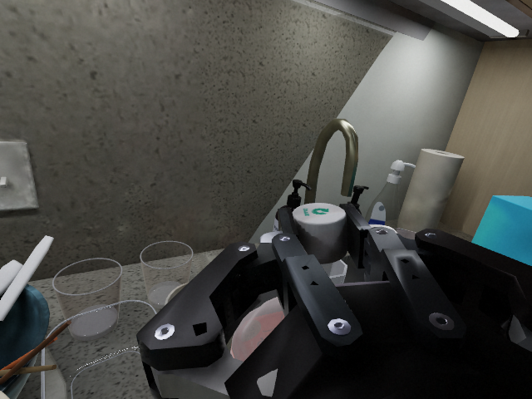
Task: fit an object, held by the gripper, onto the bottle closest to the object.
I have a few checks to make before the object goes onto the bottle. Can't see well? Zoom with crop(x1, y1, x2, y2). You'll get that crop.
crop(270, 180, 370, 280)
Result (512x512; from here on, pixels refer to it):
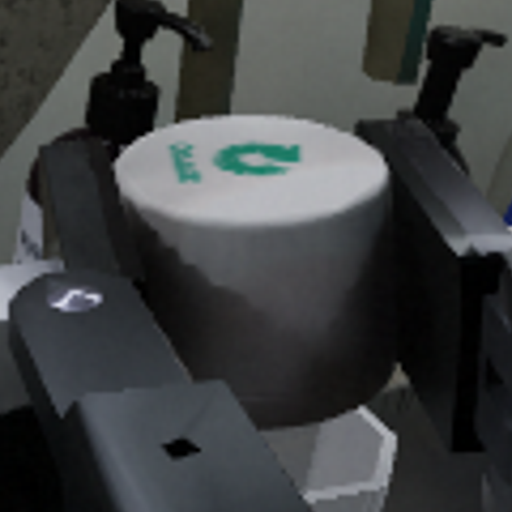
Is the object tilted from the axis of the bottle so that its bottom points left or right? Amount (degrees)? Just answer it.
Right, 11°
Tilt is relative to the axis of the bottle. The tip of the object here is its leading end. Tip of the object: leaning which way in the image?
Right
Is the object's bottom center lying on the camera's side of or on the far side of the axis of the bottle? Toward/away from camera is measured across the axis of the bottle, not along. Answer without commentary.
Far side
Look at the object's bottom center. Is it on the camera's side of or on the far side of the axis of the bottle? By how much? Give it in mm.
Far side, 3.1 mm
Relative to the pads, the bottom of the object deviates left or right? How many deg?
0°
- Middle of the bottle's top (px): [280, 426]
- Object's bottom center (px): [248, 350]
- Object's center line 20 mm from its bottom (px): [249, 191]
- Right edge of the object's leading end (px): [397, 366]
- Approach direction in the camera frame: [-0.13, 0.92, 0.36]
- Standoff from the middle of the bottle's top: 6.7 mm
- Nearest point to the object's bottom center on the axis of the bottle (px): [292, 375]
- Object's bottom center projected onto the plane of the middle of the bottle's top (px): [237, 399]
